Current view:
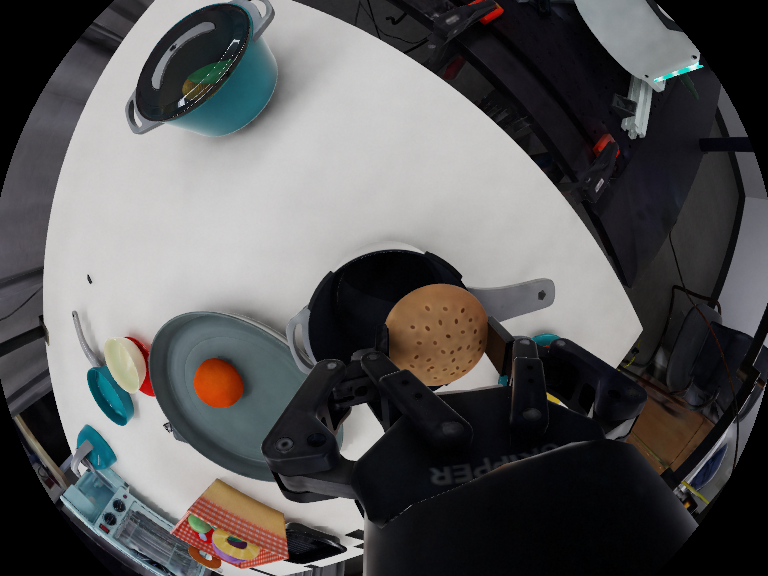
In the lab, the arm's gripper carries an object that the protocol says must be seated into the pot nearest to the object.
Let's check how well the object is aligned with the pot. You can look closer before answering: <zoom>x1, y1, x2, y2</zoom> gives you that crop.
<zoom>140, 90, 580, 530</zoom>
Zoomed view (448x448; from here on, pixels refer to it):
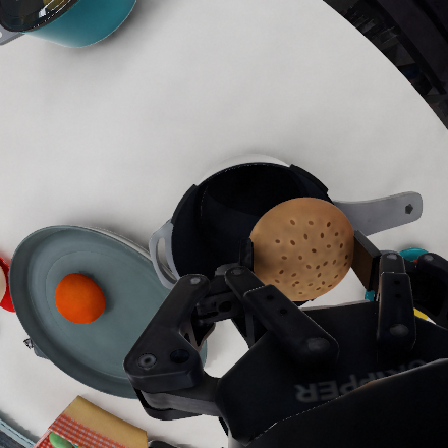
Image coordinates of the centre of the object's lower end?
(301, 249)
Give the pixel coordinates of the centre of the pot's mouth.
(258, 250)
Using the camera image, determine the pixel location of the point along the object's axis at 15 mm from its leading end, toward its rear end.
(305, 261)
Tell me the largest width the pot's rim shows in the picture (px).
167
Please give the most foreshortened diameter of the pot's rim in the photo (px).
150
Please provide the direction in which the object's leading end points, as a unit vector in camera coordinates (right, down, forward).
[0.02, -0.30, 0.95]
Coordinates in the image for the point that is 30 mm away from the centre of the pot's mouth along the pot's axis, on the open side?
(262, 273)
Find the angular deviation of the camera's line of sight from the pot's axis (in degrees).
26
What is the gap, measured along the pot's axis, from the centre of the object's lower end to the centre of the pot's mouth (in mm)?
9.6
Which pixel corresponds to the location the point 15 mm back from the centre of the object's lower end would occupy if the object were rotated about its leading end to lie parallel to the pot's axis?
(306, 260)
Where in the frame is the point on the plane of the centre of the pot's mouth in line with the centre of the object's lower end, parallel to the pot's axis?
(298, 243)
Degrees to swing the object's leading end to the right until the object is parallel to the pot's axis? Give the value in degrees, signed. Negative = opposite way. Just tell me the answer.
-4
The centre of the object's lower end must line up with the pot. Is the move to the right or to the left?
left
